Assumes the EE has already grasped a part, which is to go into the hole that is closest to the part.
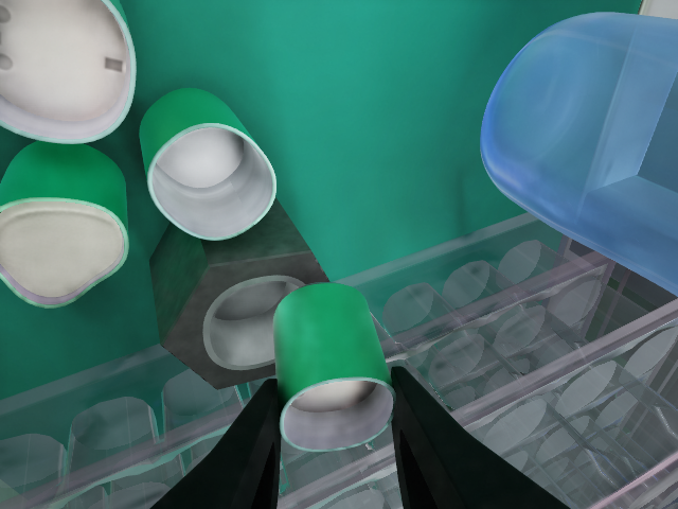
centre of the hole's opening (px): (261, 325)
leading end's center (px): (319, 311)
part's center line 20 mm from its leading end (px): (329, 365)
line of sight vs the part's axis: 46 deg
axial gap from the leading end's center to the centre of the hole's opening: 3 mm
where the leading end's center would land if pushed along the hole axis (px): (315, 305)
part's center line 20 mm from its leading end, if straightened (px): (346, 359)
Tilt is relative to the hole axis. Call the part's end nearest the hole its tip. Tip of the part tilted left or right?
Right
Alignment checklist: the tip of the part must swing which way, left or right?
left
